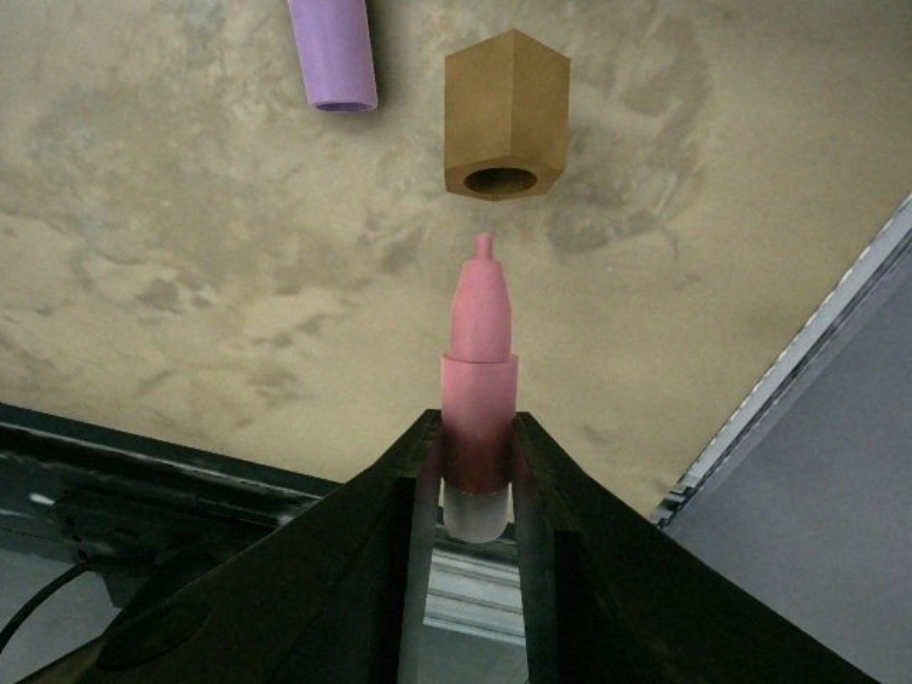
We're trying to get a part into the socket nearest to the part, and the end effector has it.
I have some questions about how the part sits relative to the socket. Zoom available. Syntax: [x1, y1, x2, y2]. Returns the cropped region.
[350, 80, 670, 400]
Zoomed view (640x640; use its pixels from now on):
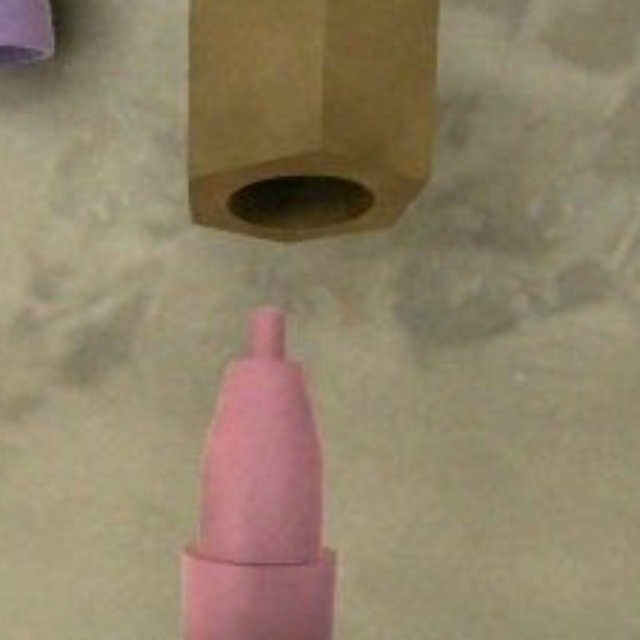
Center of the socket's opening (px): (299, 205)
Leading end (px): (267, 304)
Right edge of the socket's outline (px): (374, 203)
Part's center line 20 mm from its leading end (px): (262, 466)
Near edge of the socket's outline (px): (302, 175)
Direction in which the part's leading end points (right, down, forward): [0.02, -0.99, -0.15]
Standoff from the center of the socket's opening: 10.8 mm
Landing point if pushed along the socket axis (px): (269, 214)
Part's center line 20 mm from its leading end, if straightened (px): (263, 466)
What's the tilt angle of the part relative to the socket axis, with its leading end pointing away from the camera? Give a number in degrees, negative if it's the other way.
-3
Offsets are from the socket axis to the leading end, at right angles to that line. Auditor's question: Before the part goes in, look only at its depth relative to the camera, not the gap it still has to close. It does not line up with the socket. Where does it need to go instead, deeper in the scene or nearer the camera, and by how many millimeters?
Nearer the camera, 2.8 mm
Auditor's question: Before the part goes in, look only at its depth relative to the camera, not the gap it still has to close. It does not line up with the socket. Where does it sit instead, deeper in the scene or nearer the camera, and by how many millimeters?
Deeper in the scene, 2.8 mm
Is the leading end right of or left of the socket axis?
Left
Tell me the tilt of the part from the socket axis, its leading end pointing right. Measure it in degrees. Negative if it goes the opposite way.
+1
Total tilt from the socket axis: 3°
